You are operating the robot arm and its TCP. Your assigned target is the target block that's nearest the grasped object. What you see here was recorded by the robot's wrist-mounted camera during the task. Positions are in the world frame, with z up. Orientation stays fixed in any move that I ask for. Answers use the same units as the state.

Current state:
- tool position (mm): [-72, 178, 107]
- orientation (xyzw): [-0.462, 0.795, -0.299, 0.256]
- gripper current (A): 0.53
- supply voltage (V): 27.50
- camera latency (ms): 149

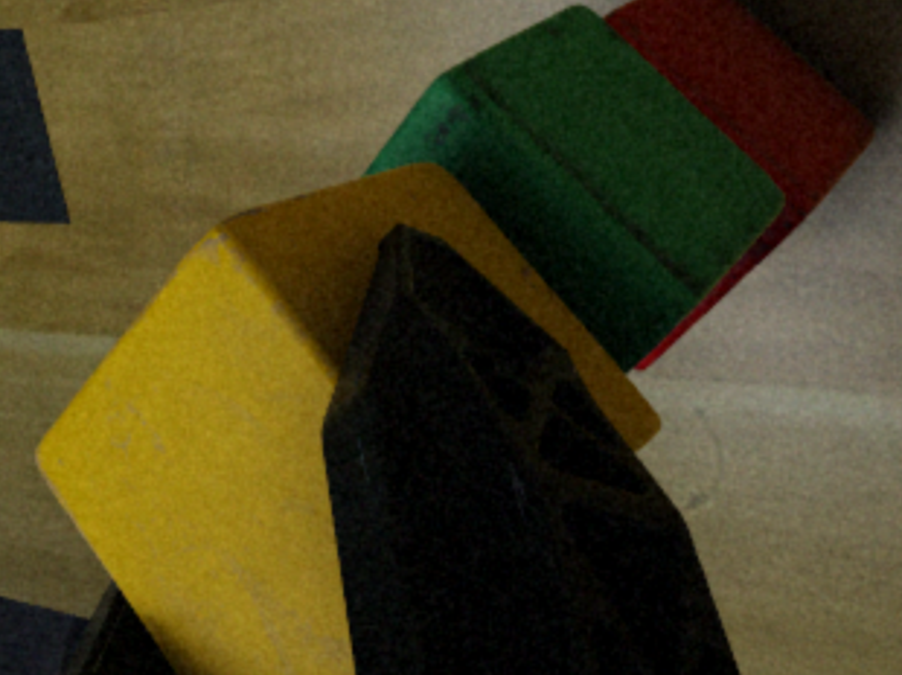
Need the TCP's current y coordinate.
178
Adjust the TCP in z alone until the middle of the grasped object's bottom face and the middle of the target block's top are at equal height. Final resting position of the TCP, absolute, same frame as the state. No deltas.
[-72, 178, 100]
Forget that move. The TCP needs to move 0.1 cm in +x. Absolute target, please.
[-71, 178, 107]
